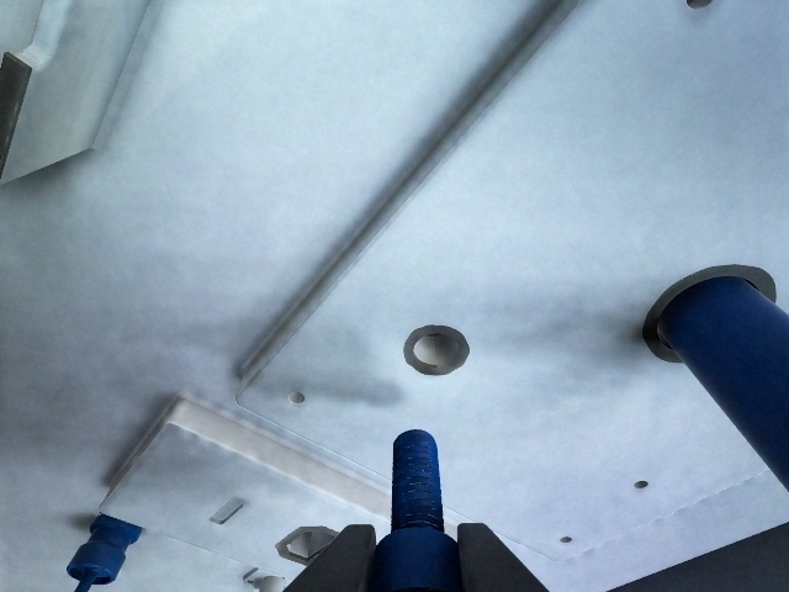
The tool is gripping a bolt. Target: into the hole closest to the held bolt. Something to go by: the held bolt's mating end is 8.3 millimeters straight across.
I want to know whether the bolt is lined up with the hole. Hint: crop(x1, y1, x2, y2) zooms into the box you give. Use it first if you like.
crop(210, 152, 650, 592)
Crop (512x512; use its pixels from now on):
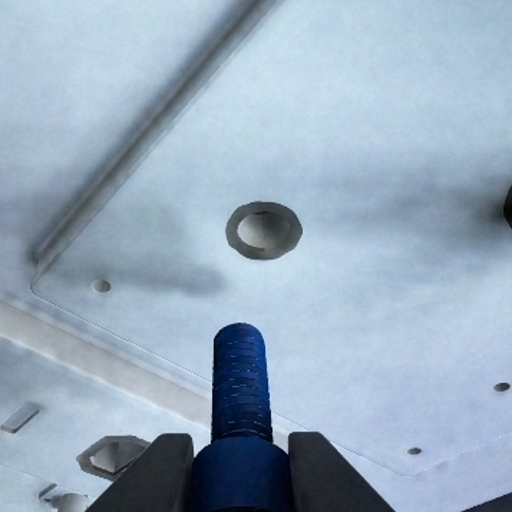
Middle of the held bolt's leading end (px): (239, 342)
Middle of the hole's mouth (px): (263, 232)
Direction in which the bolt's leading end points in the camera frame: [0.03, -0.44, 0.90]
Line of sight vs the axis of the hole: 41 degrees
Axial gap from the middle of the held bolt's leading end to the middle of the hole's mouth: 11.7 mm
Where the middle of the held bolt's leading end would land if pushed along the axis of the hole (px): (237, 287)
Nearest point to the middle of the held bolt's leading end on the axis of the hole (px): (269, 285)
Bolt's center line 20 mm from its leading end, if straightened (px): (243, 476)
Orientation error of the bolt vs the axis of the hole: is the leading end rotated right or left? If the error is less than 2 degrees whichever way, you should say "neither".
neither
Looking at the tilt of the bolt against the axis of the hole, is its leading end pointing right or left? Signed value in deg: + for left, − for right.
0
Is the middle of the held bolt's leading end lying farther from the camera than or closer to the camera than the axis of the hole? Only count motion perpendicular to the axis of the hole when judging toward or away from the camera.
Farther
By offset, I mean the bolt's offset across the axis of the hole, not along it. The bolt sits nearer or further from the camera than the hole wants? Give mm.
Further, 12.9 mm.
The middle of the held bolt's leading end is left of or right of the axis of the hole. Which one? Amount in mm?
Left, 5.1 mm
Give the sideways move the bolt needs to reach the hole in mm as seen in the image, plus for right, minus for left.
+5.1 mm
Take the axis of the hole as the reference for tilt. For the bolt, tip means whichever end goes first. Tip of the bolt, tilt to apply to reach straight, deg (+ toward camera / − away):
8°
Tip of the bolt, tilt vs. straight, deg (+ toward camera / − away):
-8°
